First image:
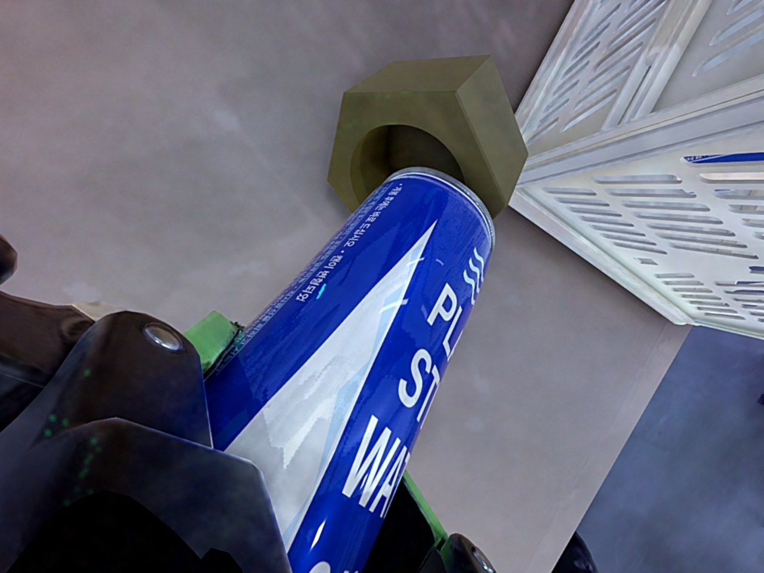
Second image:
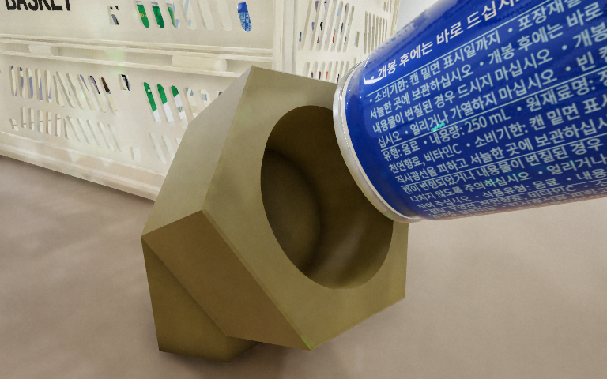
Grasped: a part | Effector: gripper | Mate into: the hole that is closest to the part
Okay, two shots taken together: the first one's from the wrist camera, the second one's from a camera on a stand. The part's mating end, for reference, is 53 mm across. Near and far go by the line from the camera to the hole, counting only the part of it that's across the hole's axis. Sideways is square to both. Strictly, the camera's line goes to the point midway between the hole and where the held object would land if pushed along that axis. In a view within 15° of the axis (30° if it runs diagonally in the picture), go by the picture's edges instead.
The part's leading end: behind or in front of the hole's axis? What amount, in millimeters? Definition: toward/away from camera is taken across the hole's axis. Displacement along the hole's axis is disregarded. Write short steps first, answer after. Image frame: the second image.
The second image: leading end at x=393, y=140, hole at x=337, y=193
The first image: leading end at x=429, y=228, hole at x=403, y=191
Let g be the gap along the axis, d the offset away from the second image's camera, and s the offset downward in the second image
s ≈ -9.3 mm
In the second image it looks 20.4 mm out along the axis: 0.75 g + 0.65 d + 0.04 s = 20.4
In the first image it looks 17.3 mm across the axis (right is positive): 0.98 d - 0.18 s = 17.3
Solving: g = 13.9 mm, d = 15.9 mm
Answer: Behind, 15.9 mm
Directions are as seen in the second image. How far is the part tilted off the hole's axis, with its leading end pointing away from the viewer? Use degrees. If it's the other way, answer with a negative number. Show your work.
Leading end at x=393, y=140
30 mm back along its center line: x=501, y=98
If it were straight, that would be at x=501, y=97
The difference has a component of 0.5 px toward the viewer
At about 1.19 px/mm, that's 0.5 / 1.19 = 0.4 mm
Its rear end leans asin(0.4 / 30) = 1° that way, so its leading end points away from the viewer
Answer: 1
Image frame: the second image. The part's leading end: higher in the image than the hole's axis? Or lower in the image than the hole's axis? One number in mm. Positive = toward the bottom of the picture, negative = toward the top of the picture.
-9.3
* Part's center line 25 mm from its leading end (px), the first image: x=402, y=270
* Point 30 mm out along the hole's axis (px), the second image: x=432, y=164
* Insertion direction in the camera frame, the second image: [-0.65, 0.23, 0.72]
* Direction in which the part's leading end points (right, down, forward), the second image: [-0.64, 0.22, 0.73]
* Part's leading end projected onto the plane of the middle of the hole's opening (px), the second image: x=357, y=154
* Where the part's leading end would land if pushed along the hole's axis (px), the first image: x=441, y=209
